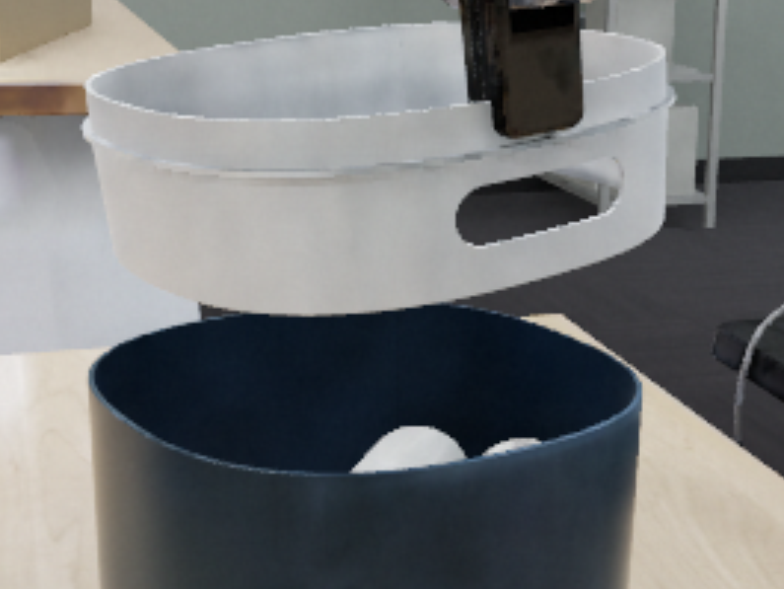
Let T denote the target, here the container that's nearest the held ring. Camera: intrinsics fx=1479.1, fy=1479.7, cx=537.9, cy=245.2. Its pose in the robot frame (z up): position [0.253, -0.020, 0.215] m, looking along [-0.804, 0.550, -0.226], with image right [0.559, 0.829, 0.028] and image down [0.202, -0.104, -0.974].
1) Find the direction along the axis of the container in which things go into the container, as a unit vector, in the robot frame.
[0.00, 0.00, -1.00]
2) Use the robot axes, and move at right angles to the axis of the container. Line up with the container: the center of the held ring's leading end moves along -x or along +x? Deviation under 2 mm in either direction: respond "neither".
-x
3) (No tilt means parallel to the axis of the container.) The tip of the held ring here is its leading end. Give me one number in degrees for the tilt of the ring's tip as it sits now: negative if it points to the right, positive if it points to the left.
-5°
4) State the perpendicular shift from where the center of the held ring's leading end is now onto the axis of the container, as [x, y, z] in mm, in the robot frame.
[-9.4, -1.1, 0.0]
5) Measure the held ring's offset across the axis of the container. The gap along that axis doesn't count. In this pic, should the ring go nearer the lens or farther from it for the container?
Farther
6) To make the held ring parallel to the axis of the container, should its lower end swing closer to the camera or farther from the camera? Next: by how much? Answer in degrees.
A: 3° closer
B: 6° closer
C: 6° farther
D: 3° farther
A
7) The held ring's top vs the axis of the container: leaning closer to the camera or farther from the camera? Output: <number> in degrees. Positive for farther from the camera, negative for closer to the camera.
-3
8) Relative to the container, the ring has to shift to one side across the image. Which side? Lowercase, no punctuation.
left
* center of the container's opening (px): [367, 374]
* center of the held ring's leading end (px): [389, 226]
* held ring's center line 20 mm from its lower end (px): [382, 147]
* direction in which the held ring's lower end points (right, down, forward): [0.05, 0.96, 0.28]
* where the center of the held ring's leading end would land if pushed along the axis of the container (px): [388, 383]
